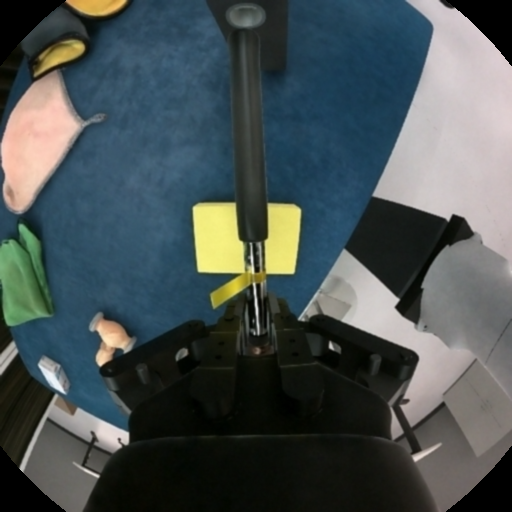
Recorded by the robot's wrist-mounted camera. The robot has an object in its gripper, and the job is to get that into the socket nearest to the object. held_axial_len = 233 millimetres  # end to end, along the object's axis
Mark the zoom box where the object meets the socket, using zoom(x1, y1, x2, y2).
zoom(140, 0, 360, 220)
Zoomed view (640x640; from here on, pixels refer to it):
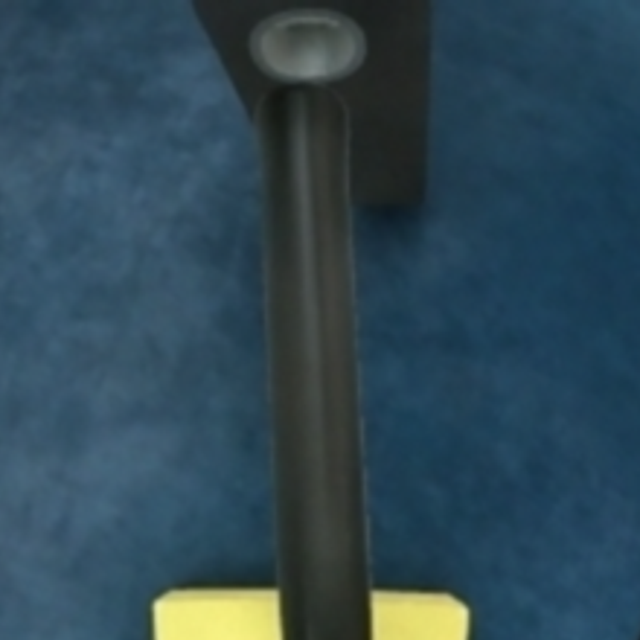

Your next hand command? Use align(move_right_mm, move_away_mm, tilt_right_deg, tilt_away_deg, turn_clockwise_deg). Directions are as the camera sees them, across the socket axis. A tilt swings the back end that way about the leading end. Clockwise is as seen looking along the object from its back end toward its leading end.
align(1.9, -0.3, 0, 3, 0)

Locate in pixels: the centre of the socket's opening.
x=308, y=48

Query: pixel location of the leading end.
x=301, y=109

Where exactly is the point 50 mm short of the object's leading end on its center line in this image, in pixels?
x=310, y=299

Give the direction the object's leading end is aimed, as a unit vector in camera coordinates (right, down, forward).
[-0.05, -0.95, -0.31]

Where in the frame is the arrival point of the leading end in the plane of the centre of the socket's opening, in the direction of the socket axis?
x=299, y=49
